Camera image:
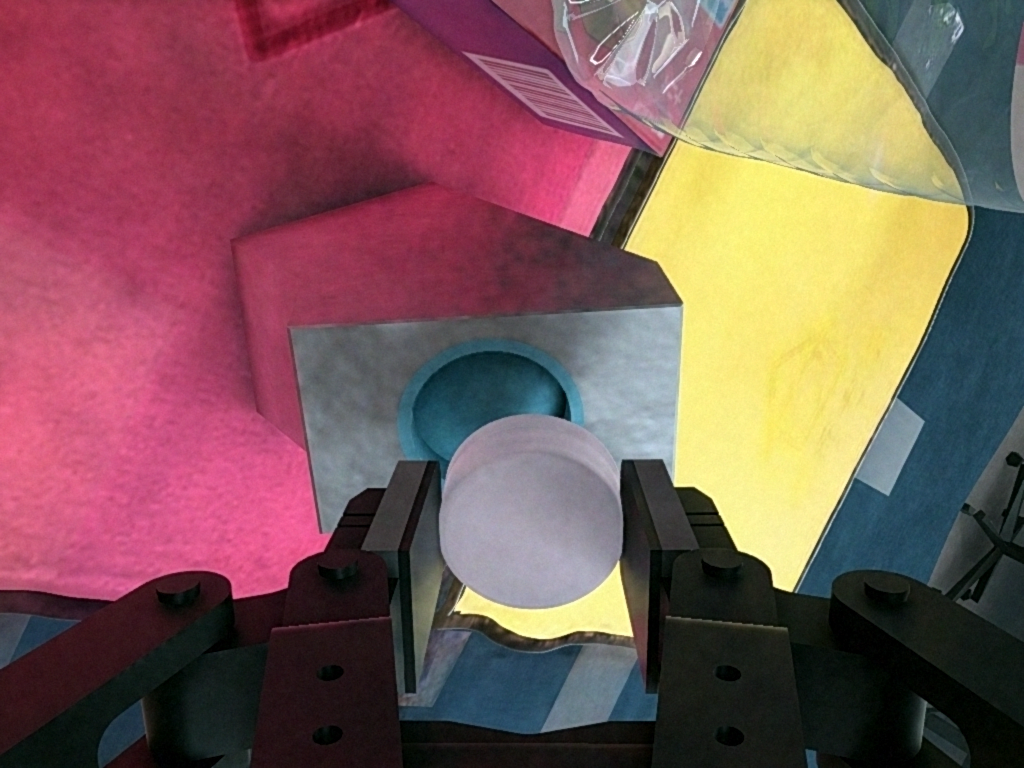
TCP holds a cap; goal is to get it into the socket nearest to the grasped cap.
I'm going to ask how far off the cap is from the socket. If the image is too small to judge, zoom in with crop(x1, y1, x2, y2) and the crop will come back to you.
crop(350, 270, 730, 650)
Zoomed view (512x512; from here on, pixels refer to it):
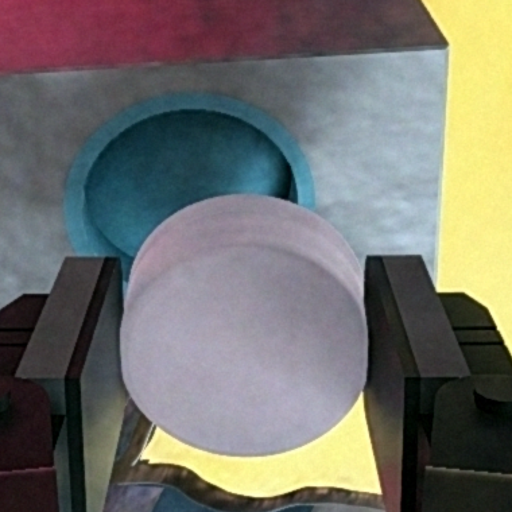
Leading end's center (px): (246, 297)
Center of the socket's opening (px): (190, 207)
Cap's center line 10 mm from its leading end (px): (244, 339)
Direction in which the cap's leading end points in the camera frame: [0.05, -0.45, 0.89]
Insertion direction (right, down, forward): [-0.07, -0.45, 0.89]
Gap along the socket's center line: 26.6 mm
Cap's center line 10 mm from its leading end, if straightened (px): (253, 340)
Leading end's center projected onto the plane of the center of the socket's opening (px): (231, 203)

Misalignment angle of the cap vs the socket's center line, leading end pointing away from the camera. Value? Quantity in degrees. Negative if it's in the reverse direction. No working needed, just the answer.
+1

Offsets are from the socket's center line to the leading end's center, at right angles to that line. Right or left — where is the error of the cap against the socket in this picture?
Right

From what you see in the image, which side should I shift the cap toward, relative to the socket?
The left

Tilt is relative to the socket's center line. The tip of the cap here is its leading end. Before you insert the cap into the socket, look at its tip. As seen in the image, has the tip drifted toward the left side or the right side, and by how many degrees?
The right side, 7 degrees
